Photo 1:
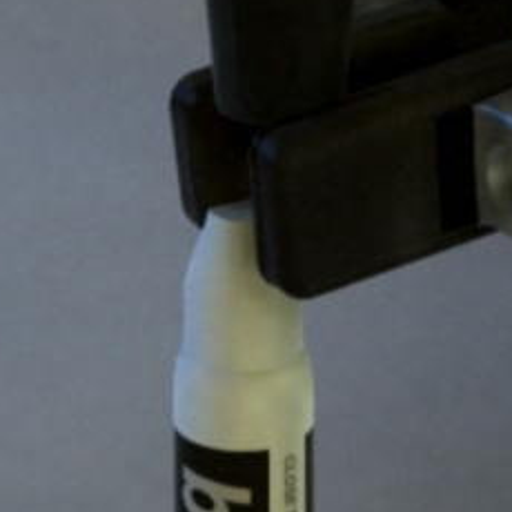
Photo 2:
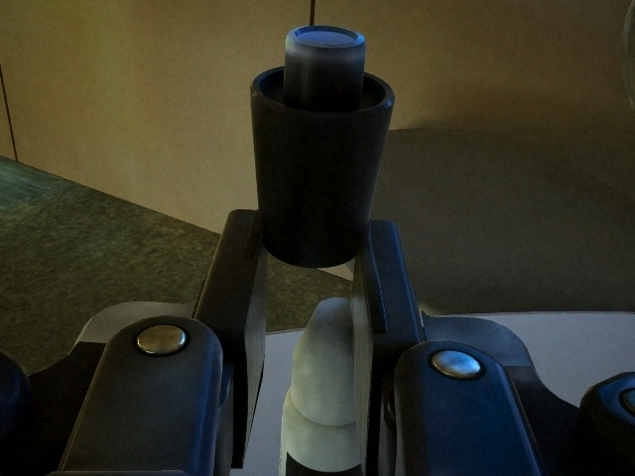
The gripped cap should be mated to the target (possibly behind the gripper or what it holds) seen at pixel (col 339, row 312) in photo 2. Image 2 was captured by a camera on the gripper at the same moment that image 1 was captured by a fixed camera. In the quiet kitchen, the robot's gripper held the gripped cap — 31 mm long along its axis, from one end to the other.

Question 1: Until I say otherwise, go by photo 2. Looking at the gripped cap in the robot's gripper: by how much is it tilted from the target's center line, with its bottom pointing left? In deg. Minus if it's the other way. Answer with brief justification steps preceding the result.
Bottom at (312, 239)
30 mm back along its center line: (326, 39)
If it were straight, that would be at (325, 39)
The difference has a component of 0.6 px right
At about 7.93 px/mm, that's 0.6 / 7.93 = 0.1 mm
Its tail end leans asin(0.1 / 30) = 0° that way
Answer: 0
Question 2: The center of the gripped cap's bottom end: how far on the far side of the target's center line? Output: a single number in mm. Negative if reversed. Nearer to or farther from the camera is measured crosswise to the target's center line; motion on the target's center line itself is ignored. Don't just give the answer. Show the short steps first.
Photo 2: bottom at (312, 239), target at (339, 312)
Photo 1: bottom at (280, 103), target at (242, 208)
Let g be the gap along the axis, d the offset away from photo 2's camera, and s the offset to the right in photo 2
s ≈ -5.2 mm
In photo 2 it looks 10.3 mm out along the axis: 0.79 g + 0.61 d + 0.02 s = 10.3
In photo 1 it looks 12.4 mm out along the axis: 0.92 g - 0.18 d + 0.35 s = 12.4
Solving: g = 15.0 mm, d = -2.4 mm
Answer: -2.4
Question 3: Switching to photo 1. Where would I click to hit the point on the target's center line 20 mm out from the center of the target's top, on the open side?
(241, 54)
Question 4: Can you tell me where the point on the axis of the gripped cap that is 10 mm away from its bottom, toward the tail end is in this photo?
(279, 25)
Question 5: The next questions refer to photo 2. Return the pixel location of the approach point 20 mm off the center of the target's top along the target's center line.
(350, 205)
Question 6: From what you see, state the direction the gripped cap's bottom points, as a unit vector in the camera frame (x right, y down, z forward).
[-0.06, 0.84, 0.53]
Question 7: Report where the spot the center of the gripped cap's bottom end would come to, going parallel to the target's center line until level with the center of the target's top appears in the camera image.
(306, 319)
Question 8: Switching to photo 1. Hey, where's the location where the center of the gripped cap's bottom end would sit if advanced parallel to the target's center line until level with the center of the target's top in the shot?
(280, 219)
